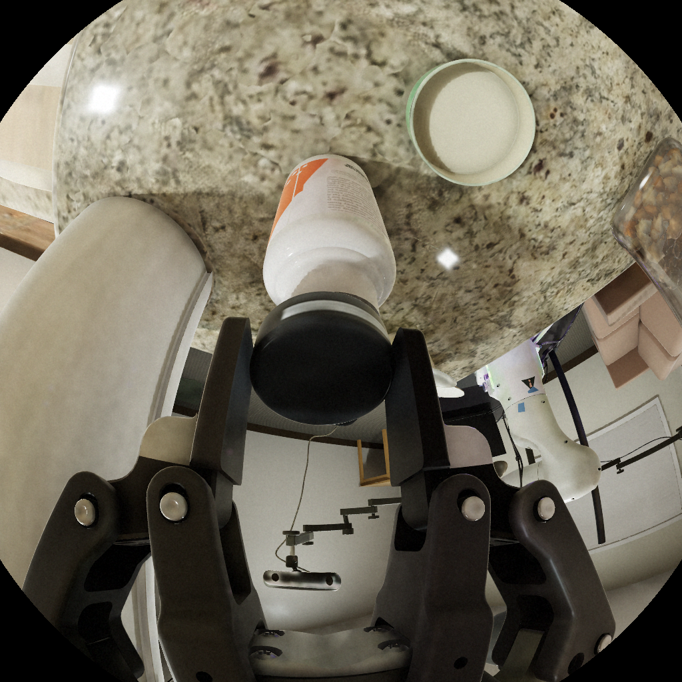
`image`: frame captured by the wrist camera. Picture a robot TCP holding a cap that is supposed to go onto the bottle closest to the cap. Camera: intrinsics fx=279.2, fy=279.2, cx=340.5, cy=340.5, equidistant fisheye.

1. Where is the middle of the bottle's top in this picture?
x=331, y=327
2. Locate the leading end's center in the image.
x=322, y=350
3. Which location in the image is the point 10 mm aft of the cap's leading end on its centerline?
x=323, y=372
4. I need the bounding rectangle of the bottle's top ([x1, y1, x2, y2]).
[282, 291, 380, 354]
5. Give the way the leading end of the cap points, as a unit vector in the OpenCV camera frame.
[-0.07, -0.59, 0.80]
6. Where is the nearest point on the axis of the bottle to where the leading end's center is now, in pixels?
x=332, y=349
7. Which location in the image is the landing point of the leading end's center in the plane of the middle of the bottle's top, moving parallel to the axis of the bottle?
x=322, y=328
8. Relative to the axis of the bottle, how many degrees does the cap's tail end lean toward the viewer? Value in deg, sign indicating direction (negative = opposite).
18
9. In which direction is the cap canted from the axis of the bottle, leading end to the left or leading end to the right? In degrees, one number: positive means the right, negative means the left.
-1
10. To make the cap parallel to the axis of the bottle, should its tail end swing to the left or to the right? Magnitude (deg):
left, 1 degree
